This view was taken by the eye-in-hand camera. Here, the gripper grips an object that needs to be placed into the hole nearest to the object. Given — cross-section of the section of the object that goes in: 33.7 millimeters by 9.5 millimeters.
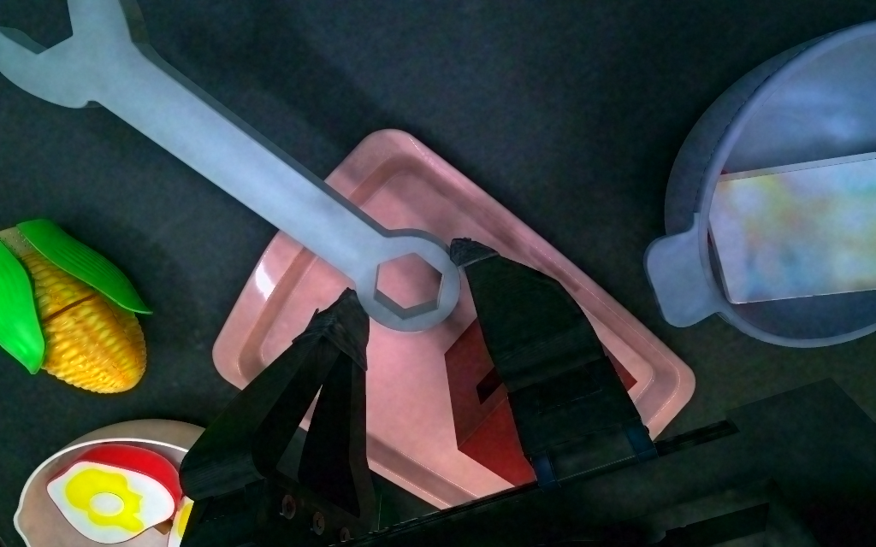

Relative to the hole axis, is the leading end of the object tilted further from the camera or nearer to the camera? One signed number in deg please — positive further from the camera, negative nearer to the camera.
1
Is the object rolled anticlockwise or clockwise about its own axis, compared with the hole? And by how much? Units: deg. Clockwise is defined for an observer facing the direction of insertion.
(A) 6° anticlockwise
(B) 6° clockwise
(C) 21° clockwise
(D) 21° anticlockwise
B
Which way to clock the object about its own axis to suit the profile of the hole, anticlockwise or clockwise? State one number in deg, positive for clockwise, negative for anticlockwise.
-6
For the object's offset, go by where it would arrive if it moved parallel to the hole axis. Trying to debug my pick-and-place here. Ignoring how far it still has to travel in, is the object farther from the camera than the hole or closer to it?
Farther
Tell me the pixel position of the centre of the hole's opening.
[509, 362]
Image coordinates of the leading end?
[448, 310]
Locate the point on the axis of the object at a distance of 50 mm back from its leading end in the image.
[337, 229]
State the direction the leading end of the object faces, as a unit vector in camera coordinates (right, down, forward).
[0.77, 0.58, 0.25]
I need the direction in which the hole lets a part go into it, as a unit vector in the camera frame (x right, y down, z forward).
[0.78, 0.59, 0.23]
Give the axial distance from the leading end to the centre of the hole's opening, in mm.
30.7 mm
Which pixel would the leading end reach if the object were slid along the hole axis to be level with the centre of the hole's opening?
[508, 354]
